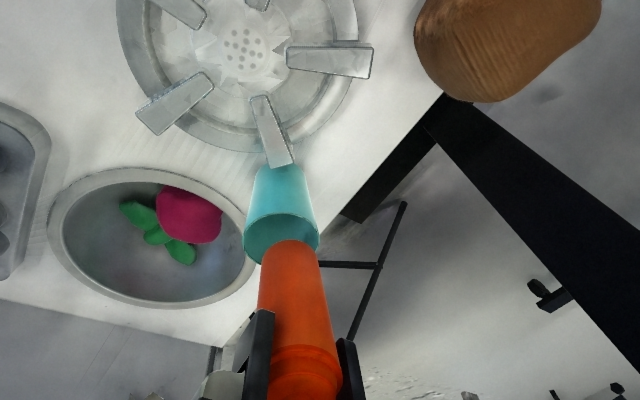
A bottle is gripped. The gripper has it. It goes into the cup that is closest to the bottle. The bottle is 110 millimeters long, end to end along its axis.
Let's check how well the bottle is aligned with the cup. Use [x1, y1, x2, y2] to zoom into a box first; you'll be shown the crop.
[90, 120, 370, 400]
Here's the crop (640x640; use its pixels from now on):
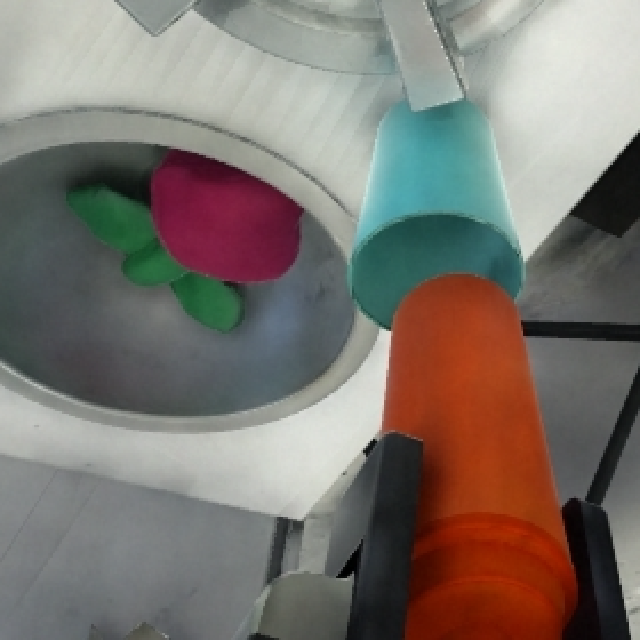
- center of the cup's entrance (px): [437, 280]
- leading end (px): [456, 328]
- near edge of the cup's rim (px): [434, 214]
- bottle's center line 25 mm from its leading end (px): [459, 385]
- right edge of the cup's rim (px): [521, 276]
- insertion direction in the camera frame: [-0.11, -0.60, 0.79]
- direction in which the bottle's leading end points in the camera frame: [-0.11, -0.35, 0.93]
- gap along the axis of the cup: 9.5 mm
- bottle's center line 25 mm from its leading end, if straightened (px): [460, 407]
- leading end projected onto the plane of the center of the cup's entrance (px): [455, 302]
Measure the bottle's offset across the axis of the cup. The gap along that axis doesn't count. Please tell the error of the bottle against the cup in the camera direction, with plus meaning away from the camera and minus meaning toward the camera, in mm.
+8.5 mm
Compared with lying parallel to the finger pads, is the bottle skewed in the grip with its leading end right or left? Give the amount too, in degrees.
1° right
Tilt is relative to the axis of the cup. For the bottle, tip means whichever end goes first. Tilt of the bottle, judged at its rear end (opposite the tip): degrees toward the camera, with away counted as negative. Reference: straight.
16°
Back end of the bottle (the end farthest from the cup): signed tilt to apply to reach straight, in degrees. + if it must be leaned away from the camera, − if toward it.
16°
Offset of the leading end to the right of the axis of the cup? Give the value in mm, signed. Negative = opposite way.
+4.7
